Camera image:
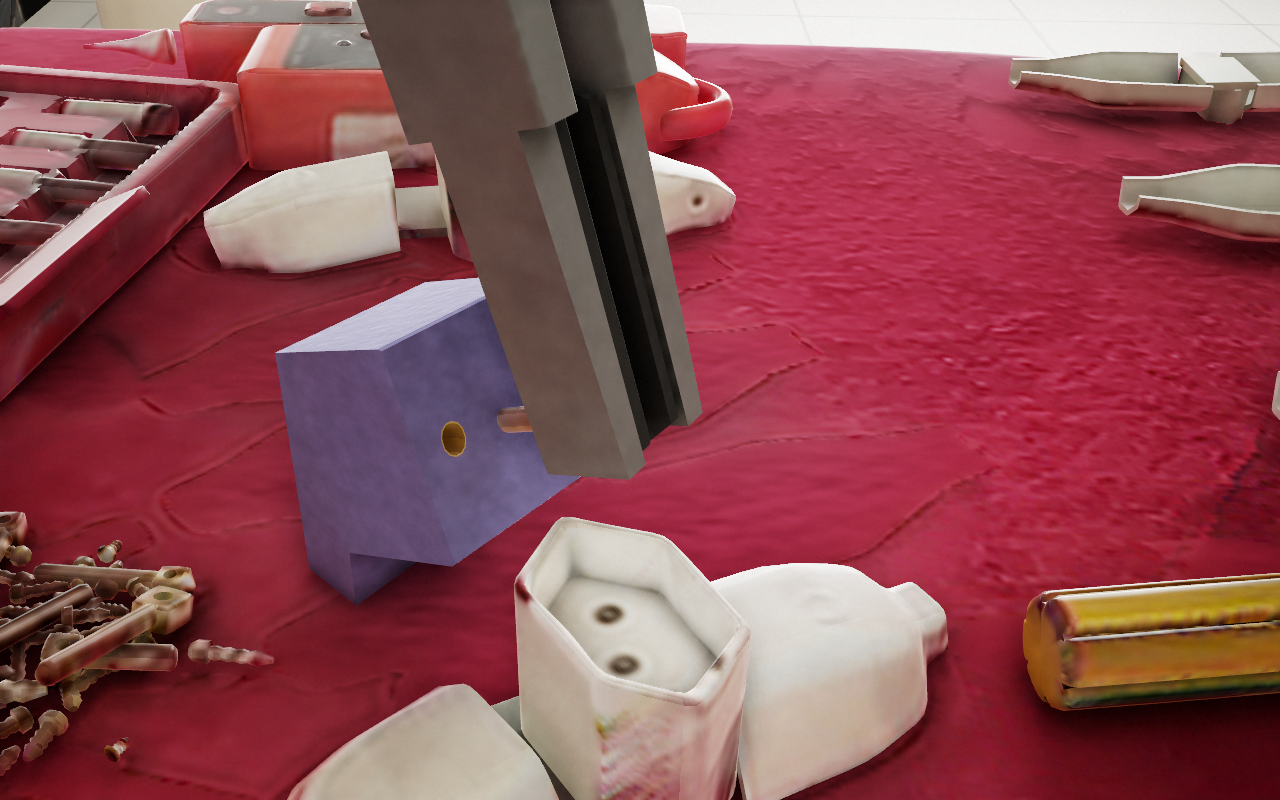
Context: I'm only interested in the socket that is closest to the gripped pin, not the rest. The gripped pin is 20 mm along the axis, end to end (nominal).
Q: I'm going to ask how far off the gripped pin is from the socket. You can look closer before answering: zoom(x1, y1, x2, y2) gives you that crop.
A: zoom(380, 330, 560, 510)
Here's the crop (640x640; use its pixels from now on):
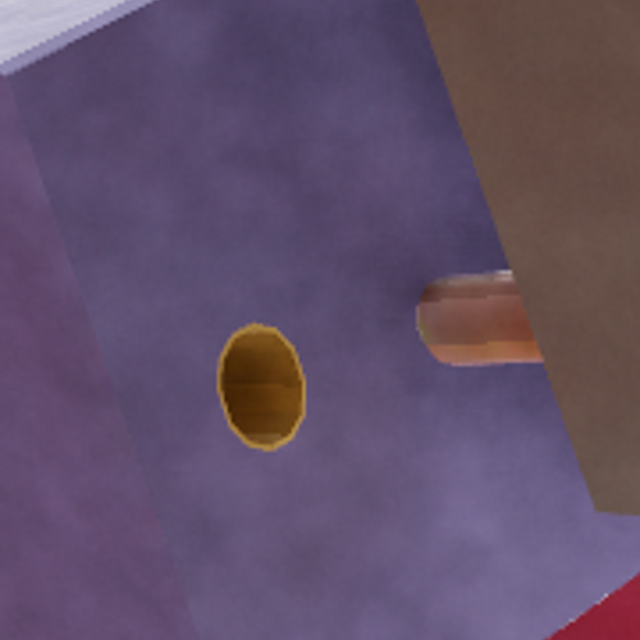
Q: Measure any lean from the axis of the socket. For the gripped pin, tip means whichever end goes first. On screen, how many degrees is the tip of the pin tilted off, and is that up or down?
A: 5°, down
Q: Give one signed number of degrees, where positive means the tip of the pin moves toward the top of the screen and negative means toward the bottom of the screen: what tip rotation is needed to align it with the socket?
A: 5
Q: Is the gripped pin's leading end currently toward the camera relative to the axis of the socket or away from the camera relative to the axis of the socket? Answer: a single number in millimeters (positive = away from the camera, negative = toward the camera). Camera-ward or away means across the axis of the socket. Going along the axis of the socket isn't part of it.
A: 7.5
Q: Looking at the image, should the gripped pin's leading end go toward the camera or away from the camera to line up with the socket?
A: toward
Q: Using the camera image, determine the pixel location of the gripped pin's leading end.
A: [437, 322]
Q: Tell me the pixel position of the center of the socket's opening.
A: [262, 387]
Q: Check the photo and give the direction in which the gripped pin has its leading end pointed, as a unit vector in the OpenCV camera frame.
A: [-0.72, 0.08, 0.68]
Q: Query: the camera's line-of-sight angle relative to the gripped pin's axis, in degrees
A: 41°
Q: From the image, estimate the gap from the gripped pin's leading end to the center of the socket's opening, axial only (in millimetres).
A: 2.1 mm
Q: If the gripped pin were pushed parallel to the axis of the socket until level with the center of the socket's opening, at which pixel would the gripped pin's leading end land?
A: [402, 322]
